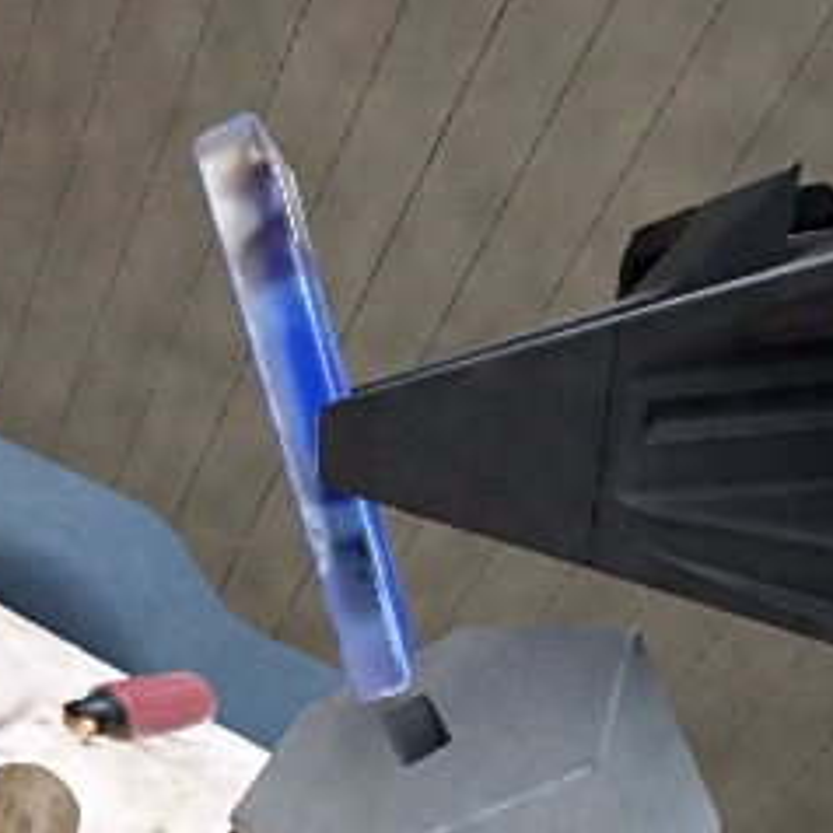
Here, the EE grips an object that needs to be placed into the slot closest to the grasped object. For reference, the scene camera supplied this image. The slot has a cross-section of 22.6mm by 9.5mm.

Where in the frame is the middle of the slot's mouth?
x=412, y=728
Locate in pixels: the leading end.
x=387, y=676
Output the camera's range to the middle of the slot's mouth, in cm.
14.2 cm
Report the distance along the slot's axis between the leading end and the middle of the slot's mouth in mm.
8.5 mm
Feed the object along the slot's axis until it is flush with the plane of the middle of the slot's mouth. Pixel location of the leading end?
x=409, y=717
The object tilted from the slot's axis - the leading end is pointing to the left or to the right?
left
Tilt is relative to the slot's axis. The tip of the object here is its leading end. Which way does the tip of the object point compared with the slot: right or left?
Left
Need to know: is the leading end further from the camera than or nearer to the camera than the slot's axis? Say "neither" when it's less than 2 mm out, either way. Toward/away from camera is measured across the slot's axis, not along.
further
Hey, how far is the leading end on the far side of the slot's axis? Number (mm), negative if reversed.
4.5
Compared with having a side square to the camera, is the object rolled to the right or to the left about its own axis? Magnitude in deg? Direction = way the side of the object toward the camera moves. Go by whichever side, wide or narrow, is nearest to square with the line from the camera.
10 degrees left
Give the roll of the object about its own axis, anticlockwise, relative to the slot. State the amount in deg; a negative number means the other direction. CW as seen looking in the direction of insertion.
-14
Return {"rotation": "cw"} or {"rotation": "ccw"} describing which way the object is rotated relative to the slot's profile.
{"rotation": "cw"}
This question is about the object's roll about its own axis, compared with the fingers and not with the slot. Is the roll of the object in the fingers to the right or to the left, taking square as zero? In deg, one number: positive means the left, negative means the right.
12
